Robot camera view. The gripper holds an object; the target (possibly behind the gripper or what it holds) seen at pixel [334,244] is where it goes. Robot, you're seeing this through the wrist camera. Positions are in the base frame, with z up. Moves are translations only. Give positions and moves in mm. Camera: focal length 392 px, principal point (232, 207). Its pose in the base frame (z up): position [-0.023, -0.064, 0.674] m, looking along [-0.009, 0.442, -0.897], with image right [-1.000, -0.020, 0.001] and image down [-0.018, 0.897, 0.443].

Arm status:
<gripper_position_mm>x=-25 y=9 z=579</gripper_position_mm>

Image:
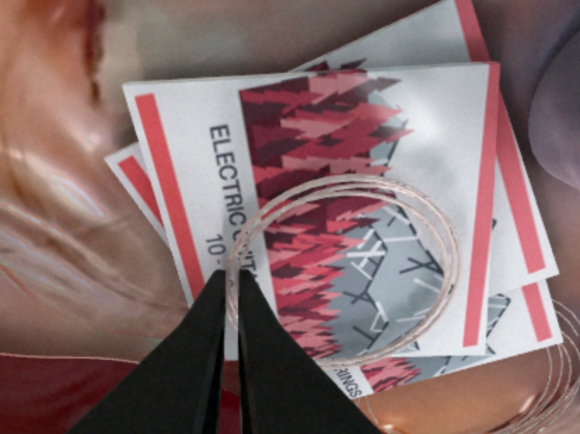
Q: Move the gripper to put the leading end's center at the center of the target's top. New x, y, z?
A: x=-23 y=0 z=573
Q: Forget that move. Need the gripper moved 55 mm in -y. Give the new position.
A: x=-25 y=-46 z=579
